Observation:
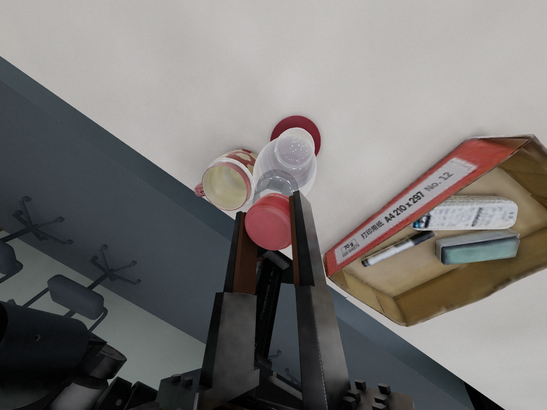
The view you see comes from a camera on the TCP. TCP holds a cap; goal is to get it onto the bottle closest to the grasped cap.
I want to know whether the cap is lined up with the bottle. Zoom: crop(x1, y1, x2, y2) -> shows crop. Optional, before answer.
crop(230, 150, 330, 250)
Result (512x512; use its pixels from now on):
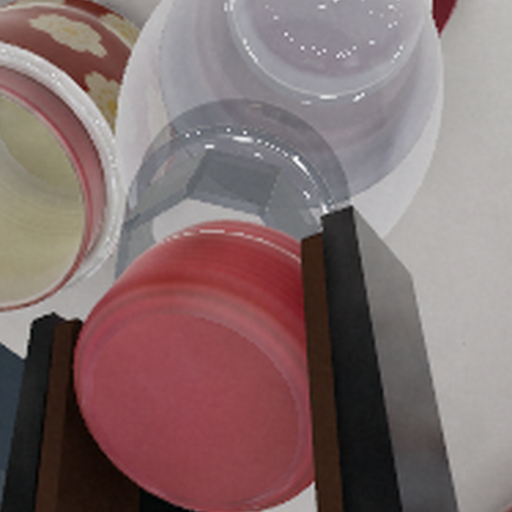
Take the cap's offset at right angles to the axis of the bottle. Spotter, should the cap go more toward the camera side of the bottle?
Yes
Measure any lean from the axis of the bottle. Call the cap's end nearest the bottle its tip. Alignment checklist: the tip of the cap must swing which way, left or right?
left
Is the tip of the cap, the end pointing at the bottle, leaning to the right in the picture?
Yes
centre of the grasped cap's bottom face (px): [241, 335]
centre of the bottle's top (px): [208, 283]
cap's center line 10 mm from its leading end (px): [216, 374]
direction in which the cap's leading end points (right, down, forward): [0.31, -0.41, 0.85]
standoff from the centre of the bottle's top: 5.6 mm
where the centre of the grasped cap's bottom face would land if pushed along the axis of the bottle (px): [248, 313]
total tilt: 8°
